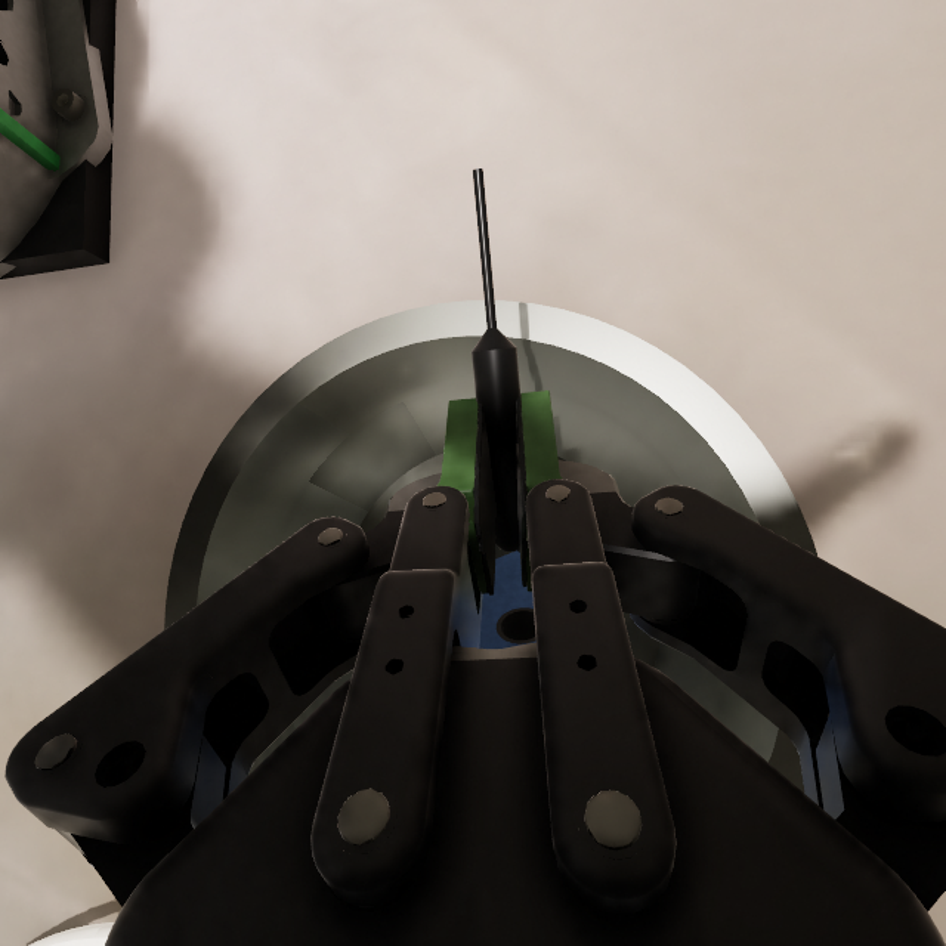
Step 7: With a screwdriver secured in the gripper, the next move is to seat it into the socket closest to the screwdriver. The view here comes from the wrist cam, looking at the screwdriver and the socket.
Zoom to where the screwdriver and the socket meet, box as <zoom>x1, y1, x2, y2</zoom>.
<zoom>340, 440, 640, 740</zoom>
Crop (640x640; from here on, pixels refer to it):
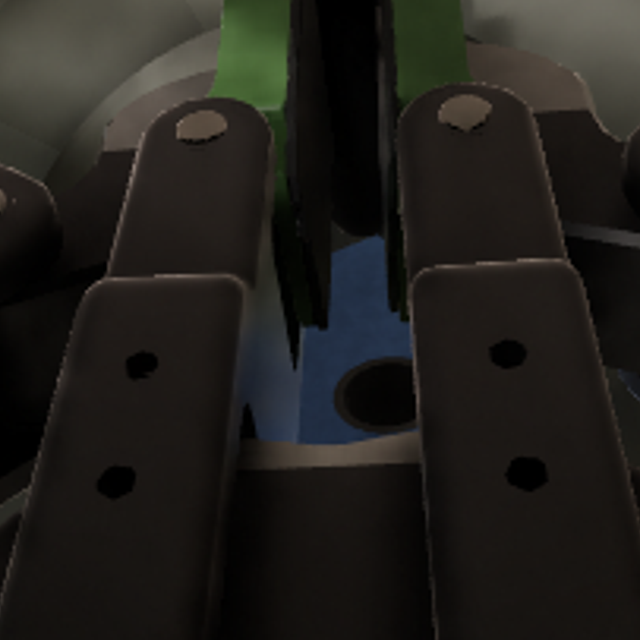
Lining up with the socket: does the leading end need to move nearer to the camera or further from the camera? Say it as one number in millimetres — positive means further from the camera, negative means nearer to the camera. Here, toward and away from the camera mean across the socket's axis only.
0
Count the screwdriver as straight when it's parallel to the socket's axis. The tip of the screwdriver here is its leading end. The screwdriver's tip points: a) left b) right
a
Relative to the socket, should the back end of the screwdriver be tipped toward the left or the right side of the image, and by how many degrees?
Toward the left side, 2 degrees
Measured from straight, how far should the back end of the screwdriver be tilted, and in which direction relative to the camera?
15°, toward the camera
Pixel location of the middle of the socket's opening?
(388, 393)
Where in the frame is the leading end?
(366, 228)
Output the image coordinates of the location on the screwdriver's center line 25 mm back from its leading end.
(348, 24)
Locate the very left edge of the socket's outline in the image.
(342, 399)
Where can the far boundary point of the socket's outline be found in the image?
(384, 363)
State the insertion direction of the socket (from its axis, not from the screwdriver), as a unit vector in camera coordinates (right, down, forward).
[0.14, 0.89, 0.44]
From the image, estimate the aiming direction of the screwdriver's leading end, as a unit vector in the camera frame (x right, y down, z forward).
[0.10, 0.97, 0.20]
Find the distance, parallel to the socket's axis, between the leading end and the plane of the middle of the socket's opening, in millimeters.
26 mm
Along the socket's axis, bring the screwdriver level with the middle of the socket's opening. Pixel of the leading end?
(388, 396)
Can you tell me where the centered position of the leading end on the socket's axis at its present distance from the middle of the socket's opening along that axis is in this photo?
(367, 226)
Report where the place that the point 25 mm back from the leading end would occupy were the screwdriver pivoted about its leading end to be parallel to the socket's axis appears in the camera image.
(342, 42)
